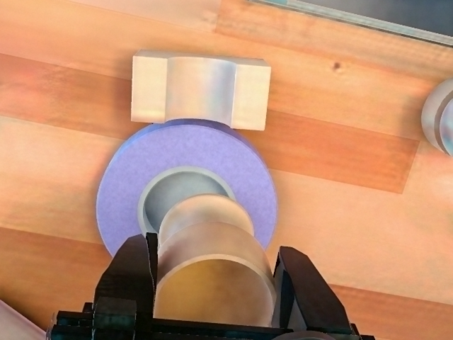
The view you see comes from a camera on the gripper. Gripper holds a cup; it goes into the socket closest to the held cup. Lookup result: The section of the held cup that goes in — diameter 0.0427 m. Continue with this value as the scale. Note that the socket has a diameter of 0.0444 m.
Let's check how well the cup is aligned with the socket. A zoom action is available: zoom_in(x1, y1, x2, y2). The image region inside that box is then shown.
zoom_in(50, 60, 300, 310)
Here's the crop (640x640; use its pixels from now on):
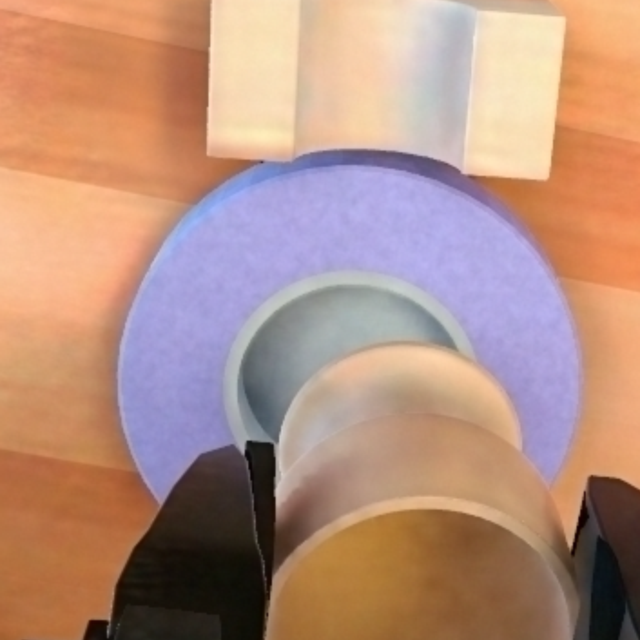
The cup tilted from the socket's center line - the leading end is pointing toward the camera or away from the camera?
toward
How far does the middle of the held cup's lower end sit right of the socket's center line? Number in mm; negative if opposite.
9
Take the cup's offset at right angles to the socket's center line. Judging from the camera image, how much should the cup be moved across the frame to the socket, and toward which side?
9 mm toward the left
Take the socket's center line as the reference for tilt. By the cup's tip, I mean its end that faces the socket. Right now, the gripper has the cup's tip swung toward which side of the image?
Left
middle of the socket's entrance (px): (352, 392)
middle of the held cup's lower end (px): (400, 450)
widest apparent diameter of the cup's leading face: 243 px
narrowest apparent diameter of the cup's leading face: 213 px
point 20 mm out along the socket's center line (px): (350, 435)
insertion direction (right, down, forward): [-0.05, -0.31, 0.95]
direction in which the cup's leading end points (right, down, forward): [-0.08, -0.37, 0.93]
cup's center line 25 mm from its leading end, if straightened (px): (403, 517)
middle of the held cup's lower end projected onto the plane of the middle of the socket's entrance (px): (398, 392)
